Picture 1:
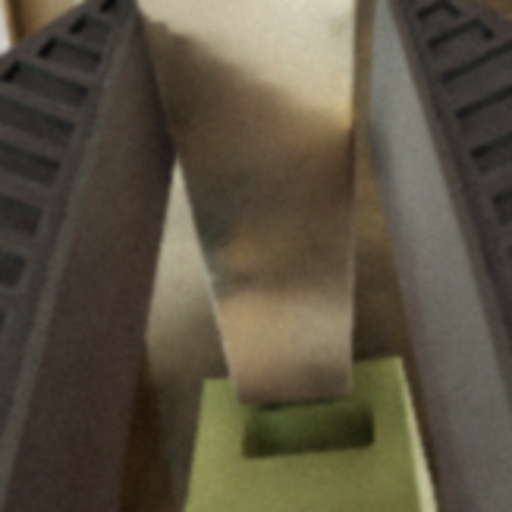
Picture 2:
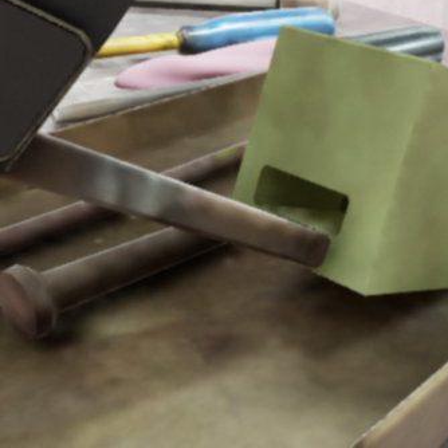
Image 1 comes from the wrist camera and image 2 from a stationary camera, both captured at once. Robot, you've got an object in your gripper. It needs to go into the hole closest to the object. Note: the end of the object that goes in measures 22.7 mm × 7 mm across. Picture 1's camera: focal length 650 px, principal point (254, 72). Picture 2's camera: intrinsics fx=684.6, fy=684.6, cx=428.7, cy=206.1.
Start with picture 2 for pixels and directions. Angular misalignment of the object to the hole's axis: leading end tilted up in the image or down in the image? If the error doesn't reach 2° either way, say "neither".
Down
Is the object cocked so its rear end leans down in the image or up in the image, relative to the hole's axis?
Up
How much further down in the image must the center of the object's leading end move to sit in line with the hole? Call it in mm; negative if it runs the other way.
-9
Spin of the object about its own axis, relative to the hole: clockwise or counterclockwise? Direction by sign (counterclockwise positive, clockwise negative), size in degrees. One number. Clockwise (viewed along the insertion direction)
3
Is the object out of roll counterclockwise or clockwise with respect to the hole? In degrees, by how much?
Counterclockwise, 3°
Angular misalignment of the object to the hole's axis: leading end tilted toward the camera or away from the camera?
Toward
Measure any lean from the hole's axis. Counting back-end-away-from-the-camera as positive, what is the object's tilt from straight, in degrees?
8 degrees
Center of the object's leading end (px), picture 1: (293, 385)
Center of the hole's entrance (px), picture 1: (307, 429)
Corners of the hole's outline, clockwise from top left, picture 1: (245, 413), (370, 399), (375, 446), (241, 459)
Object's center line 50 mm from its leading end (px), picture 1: (276, 216)
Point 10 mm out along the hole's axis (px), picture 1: (294, 394)
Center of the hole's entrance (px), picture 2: (299, 199)
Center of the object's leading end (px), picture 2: (291, 239)
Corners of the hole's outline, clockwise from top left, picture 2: (263, 163), (350, 196), (338, 238), (251, 202)
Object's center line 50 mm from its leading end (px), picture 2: (56, 163)
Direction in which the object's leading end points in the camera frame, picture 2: [0.56, 0.27, 0.78]
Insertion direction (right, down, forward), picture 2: [0.46, 0.07, 0.88]
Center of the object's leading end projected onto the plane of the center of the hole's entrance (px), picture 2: (296, 239)
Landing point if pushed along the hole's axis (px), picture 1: (295, 390)
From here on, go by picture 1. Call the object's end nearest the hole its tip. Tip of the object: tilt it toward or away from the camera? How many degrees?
Toward, 12°
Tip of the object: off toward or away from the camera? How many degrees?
Away, 12°
